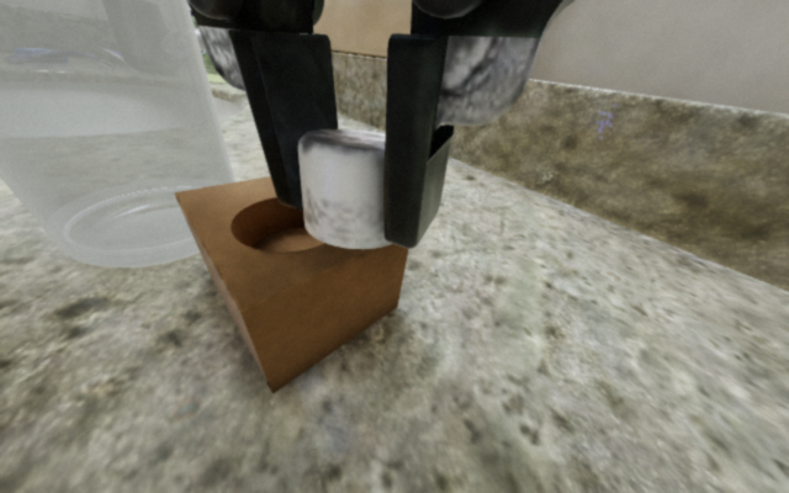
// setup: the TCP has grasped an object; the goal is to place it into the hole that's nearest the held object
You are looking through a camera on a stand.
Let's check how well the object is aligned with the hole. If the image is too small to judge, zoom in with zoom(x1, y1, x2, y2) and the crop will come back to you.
zoom(150, 0, 630, 480)
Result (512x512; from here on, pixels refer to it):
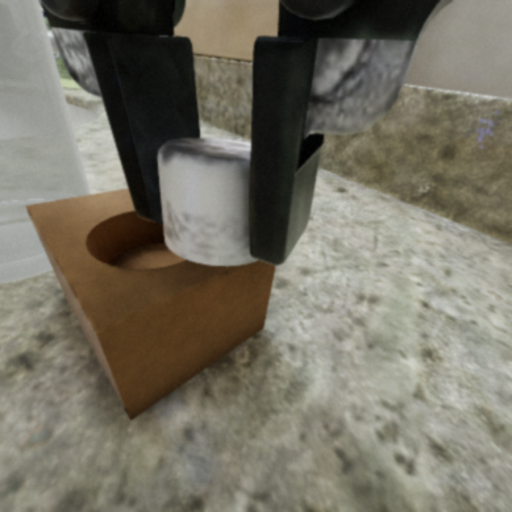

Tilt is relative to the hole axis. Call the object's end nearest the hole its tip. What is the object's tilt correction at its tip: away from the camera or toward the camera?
The tip needs 5° away from the camera.

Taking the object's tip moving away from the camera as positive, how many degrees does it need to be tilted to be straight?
5°

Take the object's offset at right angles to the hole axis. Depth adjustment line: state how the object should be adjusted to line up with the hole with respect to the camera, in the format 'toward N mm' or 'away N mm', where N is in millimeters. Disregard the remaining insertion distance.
away 8.3 mm

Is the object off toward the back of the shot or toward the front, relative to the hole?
Toward the front
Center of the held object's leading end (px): (221, 236)
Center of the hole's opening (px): (151, 234)
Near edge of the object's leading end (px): (230, 265)
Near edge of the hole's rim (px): (146, 269)
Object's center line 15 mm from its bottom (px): (223, 179)
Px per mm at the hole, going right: 3.8
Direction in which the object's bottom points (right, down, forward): [-0.11, 0.84, 0.52]
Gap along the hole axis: 3.6 mm
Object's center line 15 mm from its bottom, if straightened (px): (223, 181)
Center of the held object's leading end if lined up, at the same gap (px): (149, 222)
